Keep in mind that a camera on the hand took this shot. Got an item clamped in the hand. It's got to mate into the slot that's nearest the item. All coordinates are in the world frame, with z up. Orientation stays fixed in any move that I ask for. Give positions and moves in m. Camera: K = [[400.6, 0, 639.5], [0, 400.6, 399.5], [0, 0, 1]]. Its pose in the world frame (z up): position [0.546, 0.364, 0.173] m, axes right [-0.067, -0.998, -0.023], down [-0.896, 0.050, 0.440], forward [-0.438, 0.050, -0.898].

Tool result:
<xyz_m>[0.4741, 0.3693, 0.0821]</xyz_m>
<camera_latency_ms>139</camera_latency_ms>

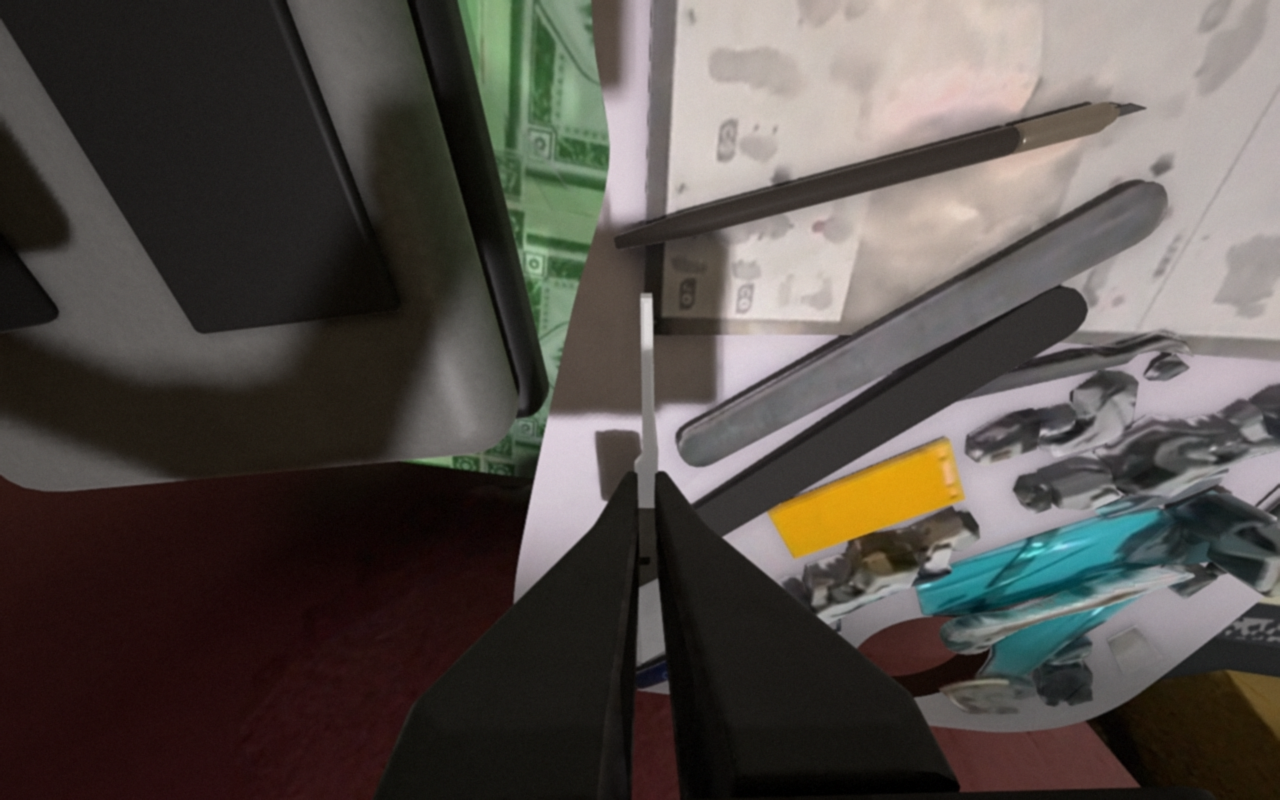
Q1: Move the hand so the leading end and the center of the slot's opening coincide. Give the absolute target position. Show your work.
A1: Now at [0.4741, 0.3693, 0.0821]
Move by [-0.0226, 0.0039, 0.0003]
x: 0.4741 - 0.0226 = 0.4515
y: 0.3693 + 0.0039 = 0.3732
z: 0.0821 + 0.0003 = 0.0824
Final answer: [0.4515, 0.3732, 0.0824]
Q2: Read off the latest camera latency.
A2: 139 ms
